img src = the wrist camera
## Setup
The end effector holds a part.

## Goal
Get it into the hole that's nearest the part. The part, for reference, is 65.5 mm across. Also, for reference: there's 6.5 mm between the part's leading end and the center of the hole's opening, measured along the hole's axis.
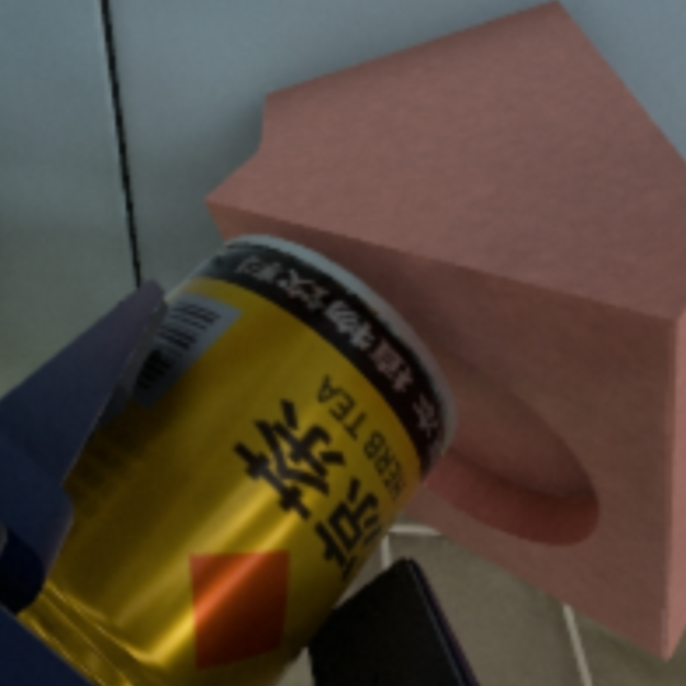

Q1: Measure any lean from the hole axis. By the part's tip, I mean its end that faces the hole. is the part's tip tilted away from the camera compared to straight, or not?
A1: yes
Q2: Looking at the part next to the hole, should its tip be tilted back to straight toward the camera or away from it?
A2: Its tip should be tilted back toward the camera.
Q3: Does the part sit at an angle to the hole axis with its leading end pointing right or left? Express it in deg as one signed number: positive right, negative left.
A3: -2
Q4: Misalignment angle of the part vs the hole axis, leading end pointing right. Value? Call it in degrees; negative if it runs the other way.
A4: -2
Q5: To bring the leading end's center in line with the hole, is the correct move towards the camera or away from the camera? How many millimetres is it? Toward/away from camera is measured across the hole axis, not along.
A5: away, 8.1 mm
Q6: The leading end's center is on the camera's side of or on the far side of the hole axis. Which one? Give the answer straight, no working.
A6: camera's side
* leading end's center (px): (326, 353)
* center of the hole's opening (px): (451, 441)
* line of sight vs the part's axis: 65°
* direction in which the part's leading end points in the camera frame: [0.62, -0.68, 0.39]
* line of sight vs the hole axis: 66°
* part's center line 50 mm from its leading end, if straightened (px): (166, 527)
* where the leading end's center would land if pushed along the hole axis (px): (345, 333)
